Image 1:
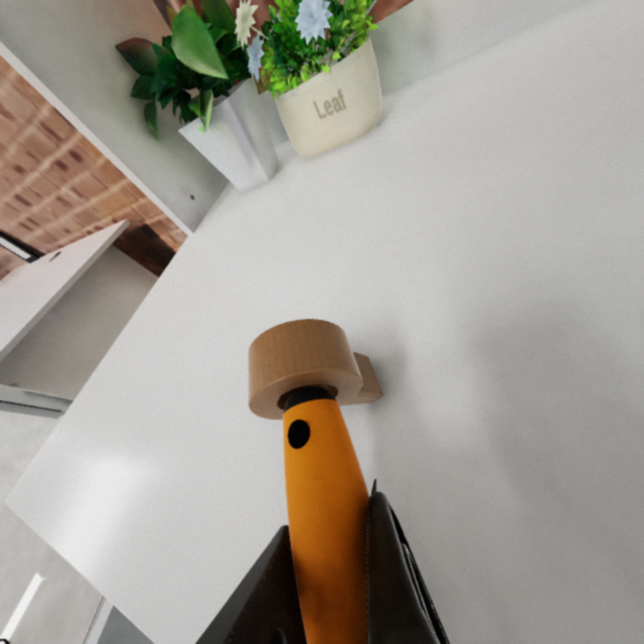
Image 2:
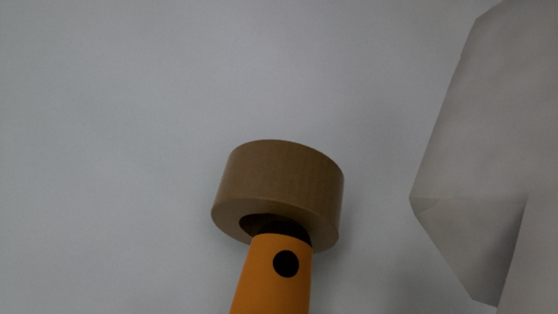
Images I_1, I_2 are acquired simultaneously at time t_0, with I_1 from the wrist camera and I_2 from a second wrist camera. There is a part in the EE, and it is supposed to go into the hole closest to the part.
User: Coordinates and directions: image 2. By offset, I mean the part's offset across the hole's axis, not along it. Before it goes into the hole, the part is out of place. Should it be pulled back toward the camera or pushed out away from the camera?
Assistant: Pushed out
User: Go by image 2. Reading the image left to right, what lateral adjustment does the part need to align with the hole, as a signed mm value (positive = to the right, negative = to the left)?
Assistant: -5 mm
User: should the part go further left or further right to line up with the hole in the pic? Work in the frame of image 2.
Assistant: further left
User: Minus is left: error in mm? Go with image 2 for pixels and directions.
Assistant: 5 mm
